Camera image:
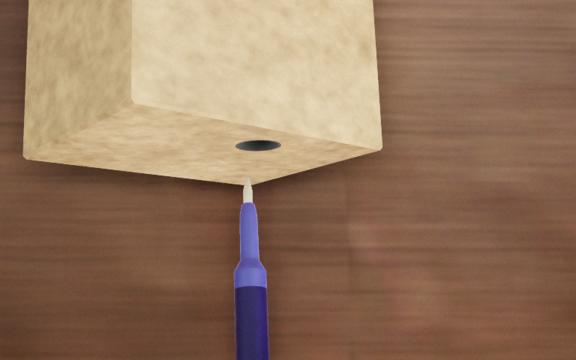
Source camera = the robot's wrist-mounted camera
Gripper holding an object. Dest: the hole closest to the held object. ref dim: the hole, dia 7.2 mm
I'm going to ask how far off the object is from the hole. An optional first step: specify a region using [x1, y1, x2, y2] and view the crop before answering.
[90, 50, 370, 330]
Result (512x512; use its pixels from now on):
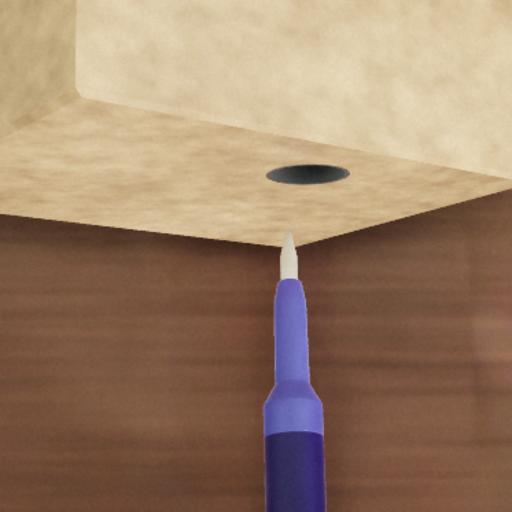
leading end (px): (288, 233)
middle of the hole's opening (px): (307, 174)
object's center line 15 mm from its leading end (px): (292, 384)
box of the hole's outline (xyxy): [270, 165, 345, 183]
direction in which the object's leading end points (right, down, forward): [-0.05, -0.93, 0.38]
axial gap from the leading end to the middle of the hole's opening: 5.0 mm
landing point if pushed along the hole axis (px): (286, 182)
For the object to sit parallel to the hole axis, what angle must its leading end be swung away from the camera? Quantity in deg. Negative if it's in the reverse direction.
-11
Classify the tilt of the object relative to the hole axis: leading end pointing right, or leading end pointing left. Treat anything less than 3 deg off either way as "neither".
neither
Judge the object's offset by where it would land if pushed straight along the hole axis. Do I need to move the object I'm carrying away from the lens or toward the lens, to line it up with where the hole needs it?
I need to move it toward the lens.
